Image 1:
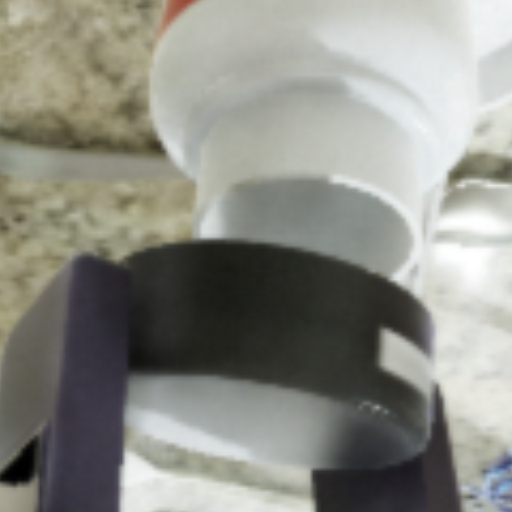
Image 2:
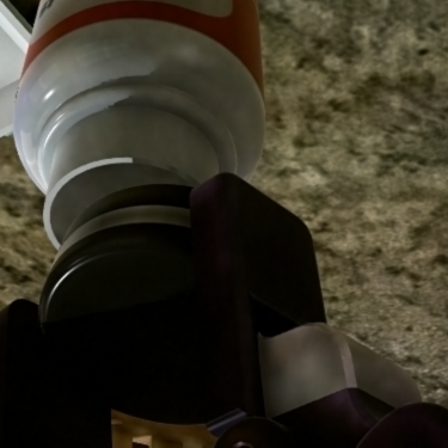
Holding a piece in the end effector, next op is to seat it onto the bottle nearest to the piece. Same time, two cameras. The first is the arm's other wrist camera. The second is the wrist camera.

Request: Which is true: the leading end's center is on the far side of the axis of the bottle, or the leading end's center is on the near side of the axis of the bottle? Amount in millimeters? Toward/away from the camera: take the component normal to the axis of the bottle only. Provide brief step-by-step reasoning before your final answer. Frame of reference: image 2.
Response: Image 2: leading end at [177, 278], bottle at [131, 223]
Image 1: leading end at [267, 307], bottle at [306, 242]
Let g be the gap along the axis, d the offset away from image 2's camera, and s the offset to the right in image 2
s ≈ 8.5 mm
In image 2 it looks 8.5 mm out along the axis: 0.72 g + 0.69 d - 0.02 s = 8.5
In image 1 it looks -4.4 mm across the axis (right is positive): 0.99 d - 0.17 s = -4.4
Solving: g = 14.9 mm, d = -3.0 mm
Final answer: near side, 3.0 mm
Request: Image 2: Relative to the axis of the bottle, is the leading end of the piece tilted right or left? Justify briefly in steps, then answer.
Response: Leading end at [177, 278]
10 mm back along its center line: [166, 322]
If it were straight, that would be at [175, 327]
The difference has a component of 9.4 px left
At about 6.36 px/mm, that's 9.4 / 6.36 = 1.5 mm
Its tail end leans asin(1.5 / 10) = 9° that way, so its leading end points right
Final answer: right
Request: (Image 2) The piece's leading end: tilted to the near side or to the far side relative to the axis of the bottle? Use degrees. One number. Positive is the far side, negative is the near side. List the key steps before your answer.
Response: If it were straight, the piece would be seen about 49° from end-on
It's seen about 44° from end-on
Its tail end leans 49 - 44 = 5° to the near side, so its leading end points to the far side
Final answer: 5
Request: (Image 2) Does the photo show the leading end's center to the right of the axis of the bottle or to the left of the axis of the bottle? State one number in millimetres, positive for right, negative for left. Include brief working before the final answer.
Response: Leading end at [177, 278], bottle at [131, 223]
Gap along the axis ≈ 14.9 mm
Pushed straight on, it lands at [179, 214]
Its miss has a component of 47.8 px right
Scale that way ≈ 5.6 px/mm
Offset = 47.8 / 5.6 = 8.5 mm
Final answer: 8.5
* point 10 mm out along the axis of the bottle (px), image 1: [303, 306]
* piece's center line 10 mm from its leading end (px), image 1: [256, 388]
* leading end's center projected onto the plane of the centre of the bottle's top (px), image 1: [274, 207]
